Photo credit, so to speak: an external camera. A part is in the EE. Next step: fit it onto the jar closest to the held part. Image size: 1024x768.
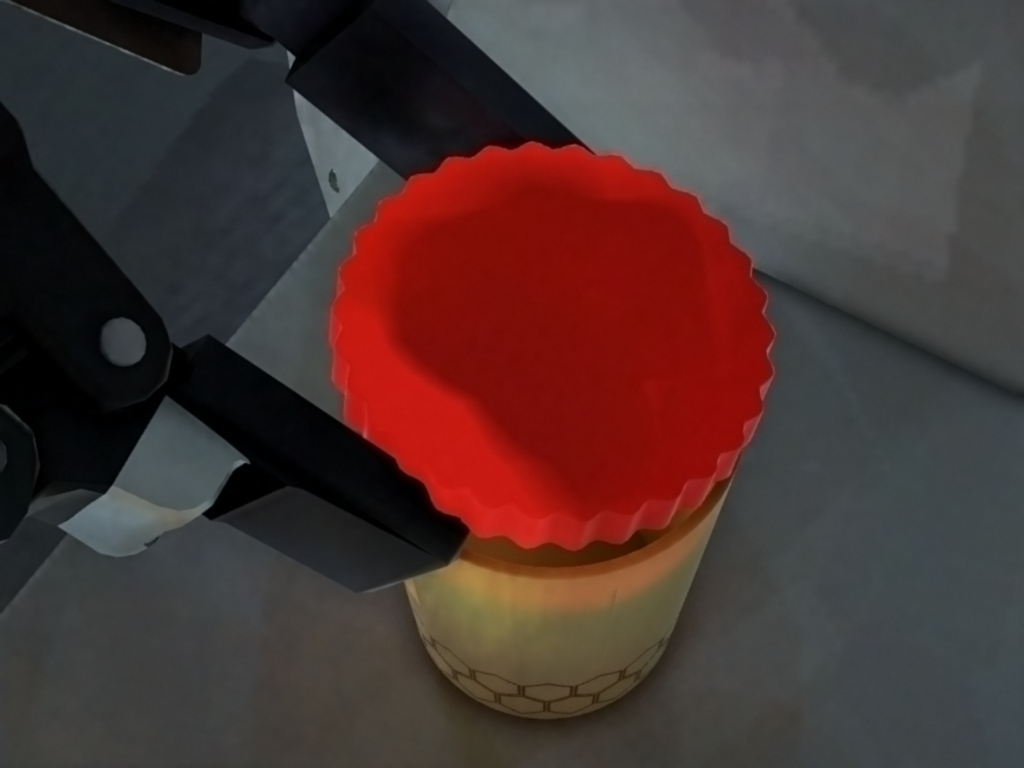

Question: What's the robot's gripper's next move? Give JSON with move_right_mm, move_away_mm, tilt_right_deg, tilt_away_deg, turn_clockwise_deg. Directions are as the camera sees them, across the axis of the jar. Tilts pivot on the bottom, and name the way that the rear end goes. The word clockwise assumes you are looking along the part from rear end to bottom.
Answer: {"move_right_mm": 0.7, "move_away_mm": -4.3, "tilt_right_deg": -6, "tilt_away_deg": 1, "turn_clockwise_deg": 0}
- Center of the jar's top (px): (552, 402)
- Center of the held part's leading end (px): (547, 354)
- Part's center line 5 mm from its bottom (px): (553, 331)
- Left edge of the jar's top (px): (356, 396)
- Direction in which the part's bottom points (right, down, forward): [-0.11, 0.50, 0.86]
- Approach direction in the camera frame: [0.00, 0.53, 0.85]
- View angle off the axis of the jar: 31 degrees
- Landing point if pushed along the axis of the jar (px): (547, 370)
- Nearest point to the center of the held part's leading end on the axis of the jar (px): (552, 386)
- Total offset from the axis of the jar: 4.4 mm
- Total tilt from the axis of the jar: 7 degrees
